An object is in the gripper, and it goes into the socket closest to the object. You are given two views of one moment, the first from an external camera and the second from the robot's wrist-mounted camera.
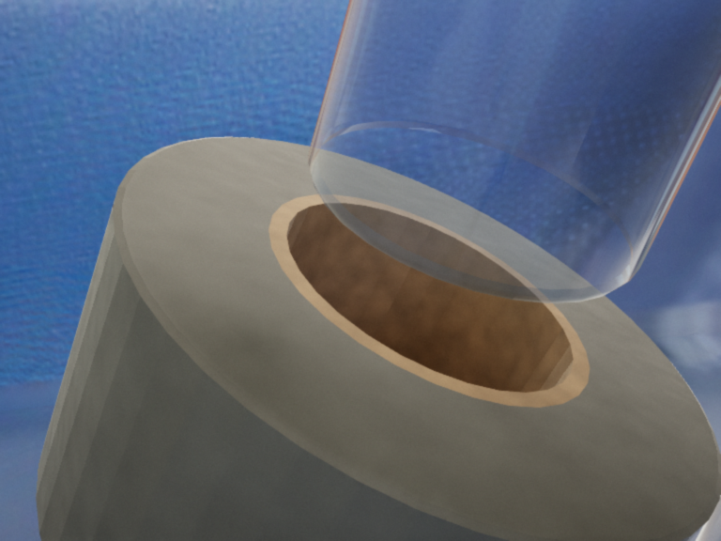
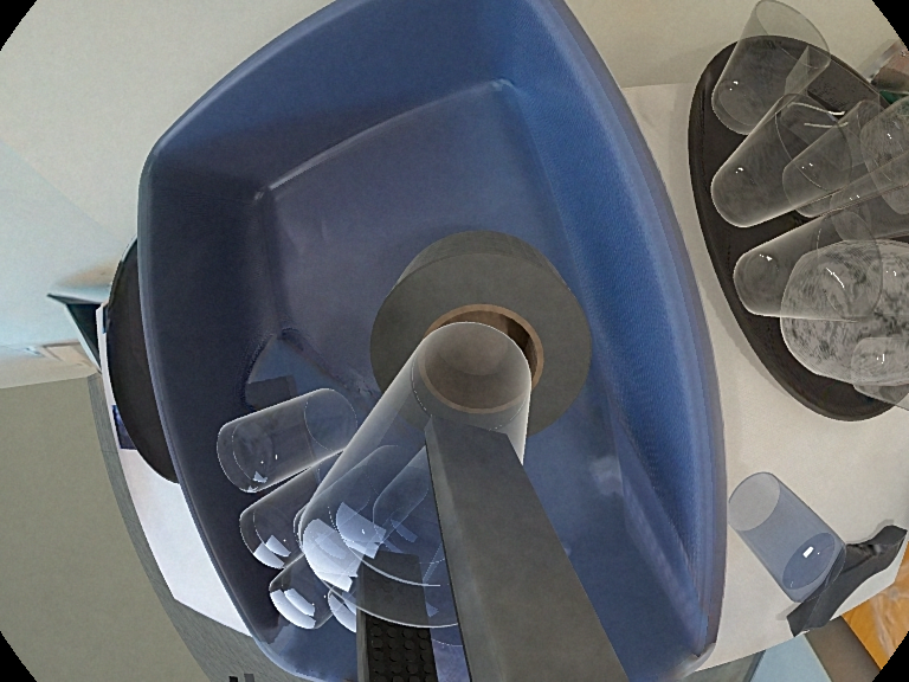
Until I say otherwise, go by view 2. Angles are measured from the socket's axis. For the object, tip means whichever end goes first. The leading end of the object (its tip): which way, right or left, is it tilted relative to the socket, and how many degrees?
Right, 7°
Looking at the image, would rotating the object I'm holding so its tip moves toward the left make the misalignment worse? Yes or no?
No
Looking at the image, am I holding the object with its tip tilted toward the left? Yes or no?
No
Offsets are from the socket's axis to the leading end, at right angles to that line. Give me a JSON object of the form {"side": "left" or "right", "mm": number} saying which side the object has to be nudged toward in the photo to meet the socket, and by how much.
{"side": "right", "mm": 5.8}
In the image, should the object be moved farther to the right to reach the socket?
Yes
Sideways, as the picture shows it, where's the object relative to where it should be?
Too far left
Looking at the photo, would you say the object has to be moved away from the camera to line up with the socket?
Yes
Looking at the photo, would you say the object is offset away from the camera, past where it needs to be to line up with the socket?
No
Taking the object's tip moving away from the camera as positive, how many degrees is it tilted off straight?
9°
